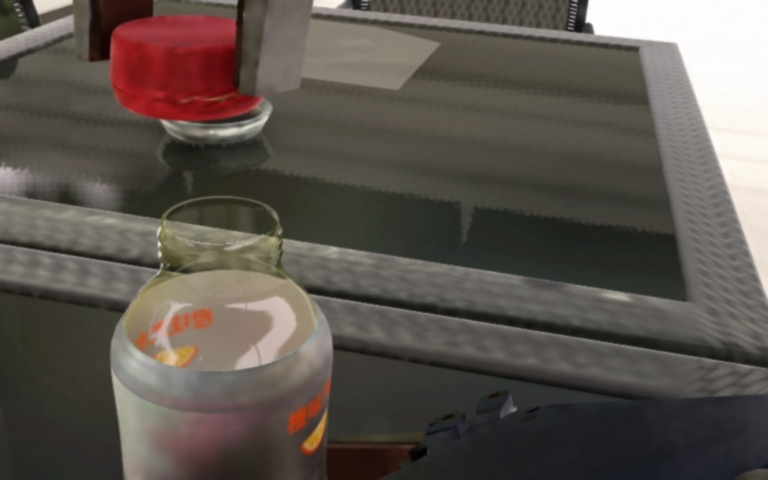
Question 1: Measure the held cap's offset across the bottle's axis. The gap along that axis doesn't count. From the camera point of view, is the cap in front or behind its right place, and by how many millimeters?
Behind, 18.9 mm

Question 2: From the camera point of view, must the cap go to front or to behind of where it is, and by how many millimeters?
To front, 18.9 mm

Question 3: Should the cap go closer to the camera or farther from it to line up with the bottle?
Closer

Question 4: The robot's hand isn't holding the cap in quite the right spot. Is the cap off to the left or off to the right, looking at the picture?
It's off to the left.
